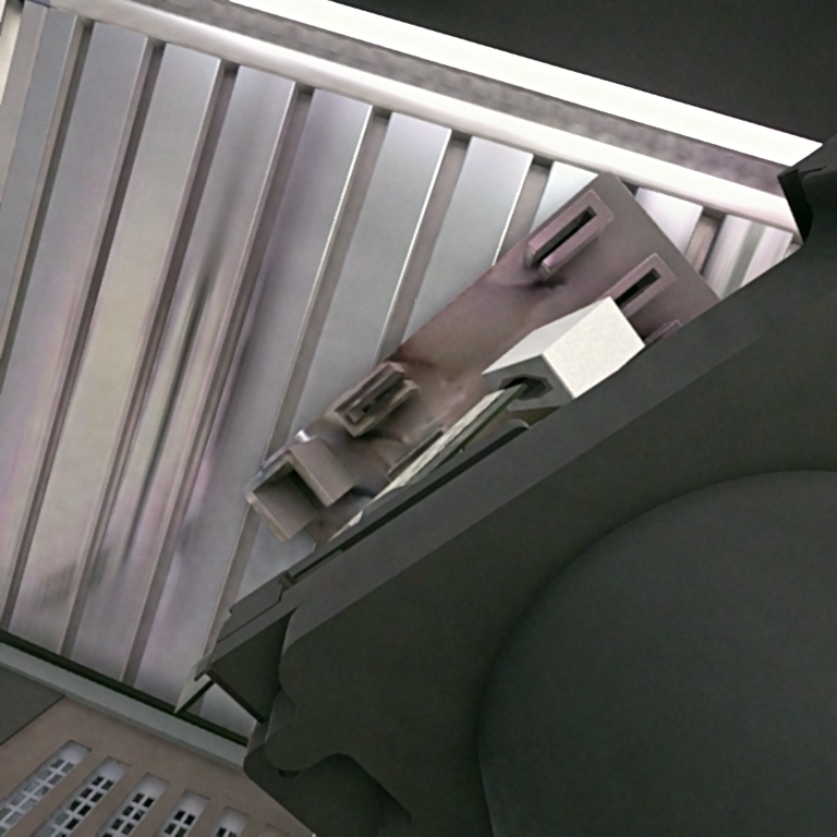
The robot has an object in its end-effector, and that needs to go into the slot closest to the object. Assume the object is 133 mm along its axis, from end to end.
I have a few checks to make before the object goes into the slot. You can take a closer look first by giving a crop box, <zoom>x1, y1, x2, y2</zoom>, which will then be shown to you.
<zoom>380, 300, 650, 570</zoom>
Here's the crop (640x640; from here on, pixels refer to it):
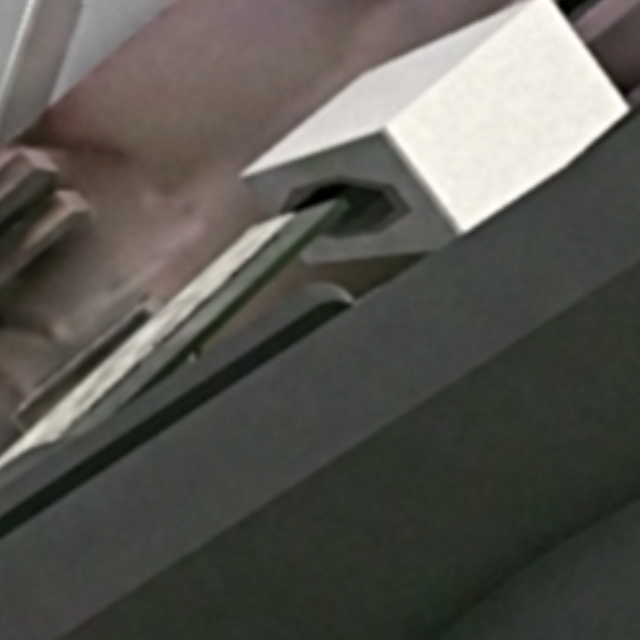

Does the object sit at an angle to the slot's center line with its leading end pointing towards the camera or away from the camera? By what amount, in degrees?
away, 6.4 degrees

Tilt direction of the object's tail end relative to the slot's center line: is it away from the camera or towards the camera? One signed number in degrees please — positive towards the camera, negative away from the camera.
6.4

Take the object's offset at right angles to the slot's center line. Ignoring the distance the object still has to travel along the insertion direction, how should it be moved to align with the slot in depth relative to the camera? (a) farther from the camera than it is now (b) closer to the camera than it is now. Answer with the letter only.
a

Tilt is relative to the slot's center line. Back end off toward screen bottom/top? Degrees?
Toward screen bottom, 2.8°

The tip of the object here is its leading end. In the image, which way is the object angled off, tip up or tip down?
Tip up
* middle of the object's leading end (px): [294, 218]
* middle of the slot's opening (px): [336, 209]
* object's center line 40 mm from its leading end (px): [102, 397]
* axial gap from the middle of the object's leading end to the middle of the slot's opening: 10.3 mm
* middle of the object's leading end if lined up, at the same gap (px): [289, 249]
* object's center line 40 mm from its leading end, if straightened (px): [89, 390]
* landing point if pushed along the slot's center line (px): [344, 176]
